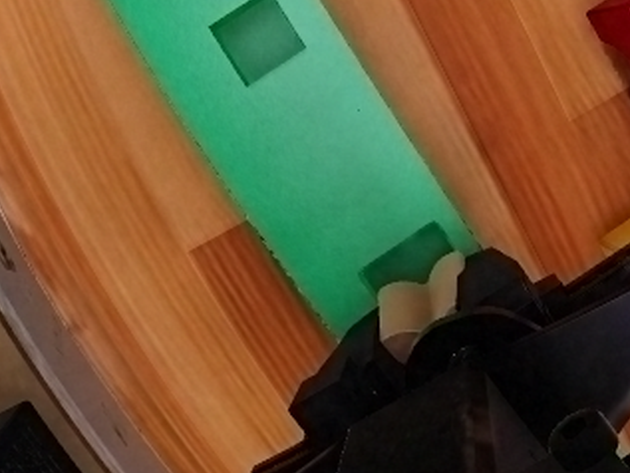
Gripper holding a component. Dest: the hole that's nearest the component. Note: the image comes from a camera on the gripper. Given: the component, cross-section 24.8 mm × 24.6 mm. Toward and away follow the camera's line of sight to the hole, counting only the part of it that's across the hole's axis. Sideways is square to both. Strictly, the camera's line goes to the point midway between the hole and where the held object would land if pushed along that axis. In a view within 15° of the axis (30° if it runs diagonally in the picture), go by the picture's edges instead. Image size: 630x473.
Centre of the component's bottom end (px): (438, 304)
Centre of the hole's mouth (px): (422, 283)
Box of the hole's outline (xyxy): [354, 218, 486, 346]
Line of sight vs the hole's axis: 19.6°
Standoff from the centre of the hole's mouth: 4.9 mm
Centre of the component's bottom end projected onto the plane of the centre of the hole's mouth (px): (435, 299)
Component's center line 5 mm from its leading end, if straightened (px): (442, 310)
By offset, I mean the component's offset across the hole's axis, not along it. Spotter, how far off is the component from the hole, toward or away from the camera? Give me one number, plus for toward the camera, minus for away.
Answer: -5.8 mm
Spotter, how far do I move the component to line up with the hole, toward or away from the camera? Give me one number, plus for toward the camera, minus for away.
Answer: +5.8 mm
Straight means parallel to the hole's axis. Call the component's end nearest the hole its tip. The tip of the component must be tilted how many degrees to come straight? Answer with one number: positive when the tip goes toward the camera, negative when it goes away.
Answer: -6.6°
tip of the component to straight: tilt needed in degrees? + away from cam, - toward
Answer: +6.6°
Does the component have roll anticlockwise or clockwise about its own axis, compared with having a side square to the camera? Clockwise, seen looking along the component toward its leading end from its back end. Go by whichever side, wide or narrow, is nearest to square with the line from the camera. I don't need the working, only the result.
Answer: Anticlockwise
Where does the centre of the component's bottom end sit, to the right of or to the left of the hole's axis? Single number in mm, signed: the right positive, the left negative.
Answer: 0.9
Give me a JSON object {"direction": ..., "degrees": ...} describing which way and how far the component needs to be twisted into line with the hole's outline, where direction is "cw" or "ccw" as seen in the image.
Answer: {"direction": "ccw", "degrees": 3.9}
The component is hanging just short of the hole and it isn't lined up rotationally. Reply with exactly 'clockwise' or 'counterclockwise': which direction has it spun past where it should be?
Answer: clockwise
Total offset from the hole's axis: 5.8 mm
